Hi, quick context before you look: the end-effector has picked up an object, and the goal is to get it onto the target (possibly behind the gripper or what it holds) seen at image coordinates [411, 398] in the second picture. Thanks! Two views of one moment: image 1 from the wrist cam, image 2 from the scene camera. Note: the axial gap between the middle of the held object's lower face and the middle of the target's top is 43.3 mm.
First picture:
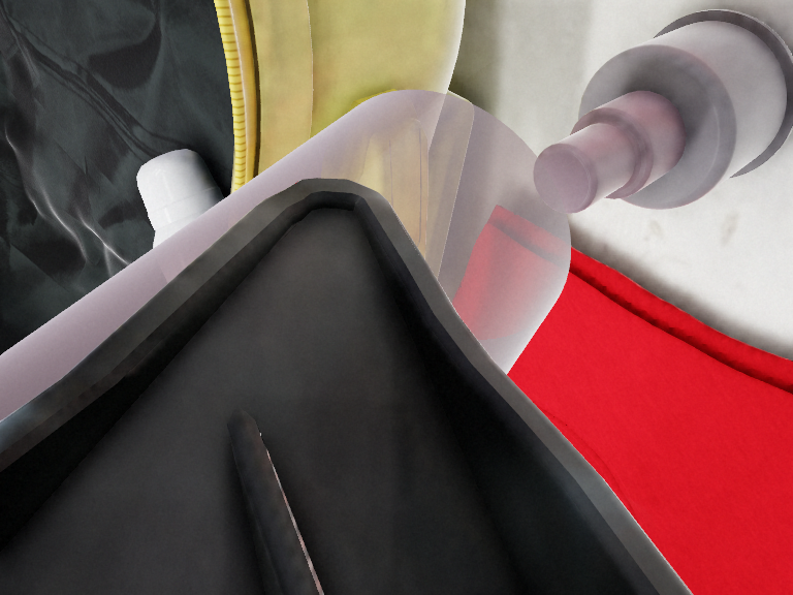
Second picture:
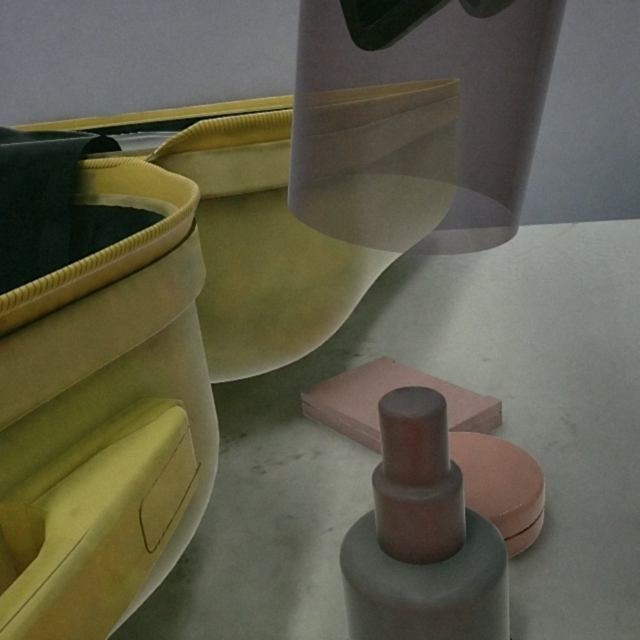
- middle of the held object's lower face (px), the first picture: (437, 224)
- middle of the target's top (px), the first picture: (561, 180)
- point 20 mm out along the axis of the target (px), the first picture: (508, 210)
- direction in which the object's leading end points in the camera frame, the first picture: [0.50, -0.54, 0.68]
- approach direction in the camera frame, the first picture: [0.66, -0.39, 0.64]
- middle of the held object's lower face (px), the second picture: (402, 208)
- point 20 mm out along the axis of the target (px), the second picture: (406, 318)
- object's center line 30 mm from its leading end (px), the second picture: (421, 65)
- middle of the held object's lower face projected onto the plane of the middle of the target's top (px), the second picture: (414, 388)
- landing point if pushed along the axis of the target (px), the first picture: (565, 157)
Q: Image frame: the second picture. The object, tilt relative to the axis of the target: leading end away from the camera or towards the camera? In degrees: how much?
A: away, 7 degrees
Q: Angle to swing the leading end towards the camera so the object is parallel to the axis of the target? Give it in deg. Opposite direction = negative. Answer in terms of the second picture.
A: 7
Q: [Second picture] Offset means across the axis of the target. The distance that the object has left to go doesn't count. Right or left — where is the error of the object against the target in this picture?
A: Right
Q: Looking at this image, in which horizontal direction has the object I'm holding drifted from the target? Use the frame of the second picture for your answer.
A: To the right.
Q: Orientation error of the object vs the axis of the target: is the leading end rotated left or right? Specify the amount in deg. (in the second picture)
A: left, 11 degrees
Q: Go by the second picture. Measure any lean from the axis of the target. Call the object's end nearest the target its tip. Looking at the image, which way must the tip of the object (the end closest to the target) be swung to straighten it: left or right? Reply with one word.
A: right
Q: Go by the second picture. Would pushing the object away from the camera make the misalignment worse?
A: Yes
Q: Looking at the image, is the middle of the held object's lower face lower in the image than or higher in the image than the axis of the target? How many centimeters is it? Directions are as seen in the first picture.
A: higher, 0.41 cm
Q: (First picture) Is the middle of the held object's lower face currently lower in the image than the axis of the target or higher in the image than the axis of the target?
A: higher
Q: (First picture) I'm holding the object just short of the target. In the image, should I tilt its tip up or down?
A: Down
